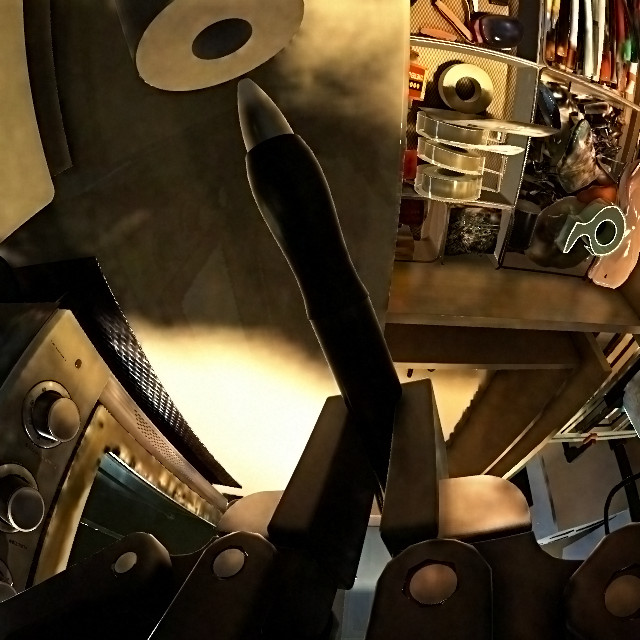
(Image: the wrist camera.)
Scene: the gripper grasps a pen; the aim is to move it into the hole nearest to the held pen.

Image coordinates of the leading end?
(243, 81)

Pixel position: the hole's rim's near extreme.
(213, 23)

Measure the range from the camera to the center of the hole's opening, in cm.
7.9 cm

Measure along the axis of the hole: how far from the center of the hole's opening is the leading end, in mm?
14.4 mm

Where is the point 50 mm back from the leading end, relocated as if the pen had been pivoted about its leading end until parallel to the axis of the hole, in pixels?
(348, 308)

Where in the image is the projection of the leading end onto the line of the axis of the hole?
(245, 85)

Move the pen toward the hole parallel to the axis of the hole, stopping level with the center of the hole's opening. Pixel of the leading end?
(220, 34)

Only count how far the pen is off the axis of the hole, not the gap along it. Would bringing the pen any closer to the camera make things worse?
Yes

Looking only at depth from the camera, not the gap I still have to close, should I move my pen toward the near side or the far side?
Toward the far side.

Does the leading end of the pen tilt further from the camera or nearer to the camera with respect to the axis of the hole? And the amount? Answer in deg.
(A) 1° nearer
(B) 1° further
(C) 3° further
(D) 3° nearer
C

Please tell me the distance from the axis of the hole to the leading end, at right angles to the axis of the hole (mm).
2.2 mm
